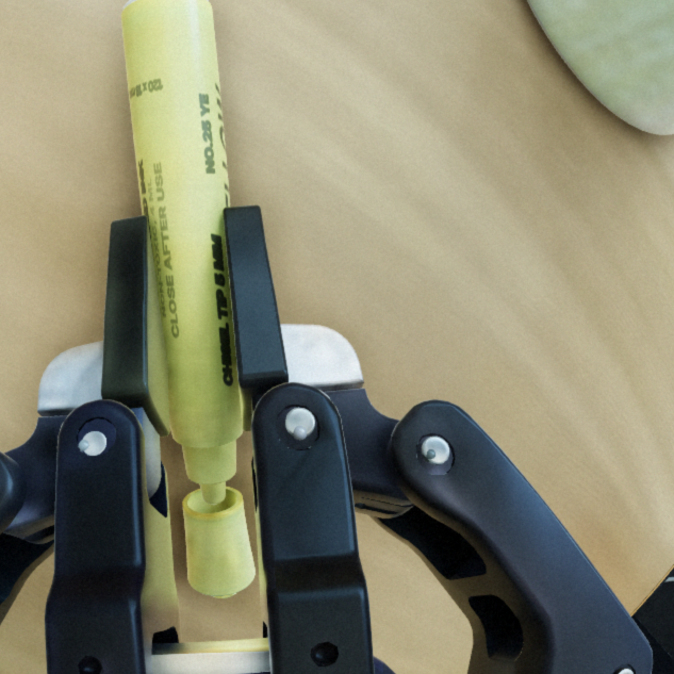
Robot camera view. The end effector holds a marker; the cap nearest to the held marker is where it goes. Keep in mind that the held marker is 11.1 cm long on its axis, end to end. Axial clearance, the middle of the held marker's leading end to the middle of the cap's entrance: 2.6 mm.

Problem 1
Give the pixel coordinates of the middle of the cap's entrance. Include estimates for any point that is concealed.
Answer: (212, 500)
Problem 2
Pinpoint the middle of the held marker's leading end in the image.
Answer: (214, 505)
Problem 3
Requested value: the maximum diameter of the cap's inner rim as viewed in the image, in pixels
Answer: 49
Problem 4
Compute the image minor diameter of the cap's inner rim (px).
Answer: 25
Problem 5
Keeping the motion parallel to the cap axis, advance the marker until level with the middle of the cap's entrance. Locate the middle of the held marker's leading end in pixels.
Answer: (215, 514)
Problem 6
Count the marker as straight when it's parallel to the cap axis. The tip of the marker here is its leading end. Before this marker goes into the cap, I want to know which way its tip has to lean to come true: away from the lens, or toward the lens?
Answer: Toward the lens
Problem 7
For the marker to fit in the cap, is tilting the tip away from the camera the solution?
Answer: No
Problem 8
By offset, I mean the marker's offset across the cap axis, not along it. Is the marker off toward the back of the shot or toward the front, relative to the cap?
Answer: Toward the front
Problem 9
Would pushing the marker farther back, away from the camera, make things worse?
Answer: No
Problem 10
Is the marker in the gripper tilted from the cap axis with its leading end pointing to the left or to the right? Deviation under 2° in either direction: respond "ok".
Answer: ok
